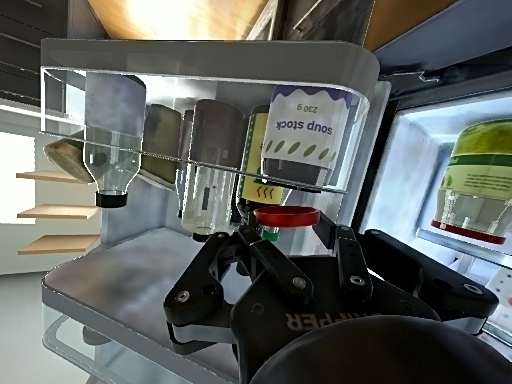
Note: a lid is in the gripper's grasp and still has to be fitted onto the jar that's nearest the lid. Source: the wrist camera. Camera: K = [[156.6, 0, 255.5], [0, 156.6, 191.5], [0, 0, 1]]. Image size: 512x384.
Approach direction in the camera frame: [0.20, -0.97, -0.14]
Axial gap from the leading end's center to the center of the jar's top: 23 mm
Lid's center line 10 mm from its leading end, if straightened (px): (283, 218)
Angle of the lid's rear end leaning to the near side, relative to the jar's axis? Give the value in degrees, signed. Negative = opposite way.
4
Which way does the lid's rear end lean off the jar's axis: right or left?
Right
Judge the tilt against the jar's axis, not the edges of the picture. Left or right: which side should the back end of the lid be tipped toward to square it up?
Left
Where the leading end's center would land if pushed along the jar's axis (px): (290, 186)
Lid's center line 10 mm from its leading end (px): (285, 219)
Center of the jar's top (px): (290, 186)
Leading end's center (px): (285, 209)
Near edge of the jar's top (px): (290, 189)
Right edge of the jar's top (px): (320, 193)
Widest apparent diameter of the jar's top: 59 px
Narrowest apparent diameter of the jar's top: 4 px
